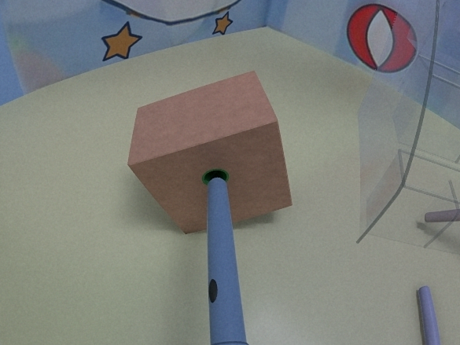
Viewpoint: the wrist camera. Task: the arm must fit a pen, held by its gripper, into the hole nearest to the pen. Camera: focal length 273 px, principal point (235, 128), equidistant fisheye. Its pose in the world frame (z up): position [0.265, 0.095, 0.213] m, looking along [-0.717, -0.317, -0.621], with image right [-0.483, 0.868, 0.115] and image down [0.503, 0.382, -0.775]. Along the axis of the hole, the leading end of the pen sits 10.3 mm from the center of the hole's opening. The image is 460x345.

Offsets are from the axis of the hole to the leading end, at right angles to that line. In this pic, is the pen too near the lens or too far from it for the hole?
Too near
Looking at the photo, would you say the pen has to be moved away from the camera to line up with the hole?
Yes
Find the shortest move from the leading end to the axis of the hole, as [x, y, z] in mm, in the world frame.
[-0.5, 0.7, -8.1]
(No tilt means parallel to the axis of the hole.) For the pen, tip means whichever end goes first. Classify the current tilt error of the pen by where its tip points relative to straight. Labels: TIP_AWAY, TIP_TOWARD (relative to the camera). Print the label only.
TIP_AWAY
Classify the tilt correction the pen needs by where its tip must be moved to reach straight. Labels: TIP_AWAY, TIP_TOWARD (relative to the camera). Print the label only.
TIP_TOWARD
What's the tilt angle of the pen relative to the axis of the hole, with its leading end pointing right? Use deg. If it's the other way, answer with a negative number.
+4
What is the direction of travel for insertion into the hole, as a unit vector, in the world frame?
[-0.78, -0.62, 0.00]
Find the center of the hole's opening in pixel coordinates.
(215, 177)
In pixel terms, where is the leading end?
(217, 182)
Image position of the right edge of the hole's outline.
(226, 176)
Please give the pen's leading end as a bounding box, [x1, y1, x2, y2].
[208, 176, 225, 189]
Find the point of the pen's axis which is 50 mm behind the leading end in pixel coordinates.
(222, 264)
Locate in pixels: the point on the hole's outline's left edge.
(204, 179)
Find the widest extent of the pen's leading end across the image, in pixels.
18 px
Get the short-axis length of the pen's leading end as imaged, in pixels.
13 px
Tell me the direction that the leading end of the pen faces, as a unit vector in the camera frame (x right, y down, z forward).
[-0.09, -0.51, 0.86]
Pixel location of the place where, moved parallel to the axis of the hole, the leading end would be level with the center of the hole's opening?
(214, 168)
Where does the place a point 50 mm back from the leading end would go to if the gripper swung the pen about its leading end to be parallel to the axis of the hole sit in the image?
(231, 271)
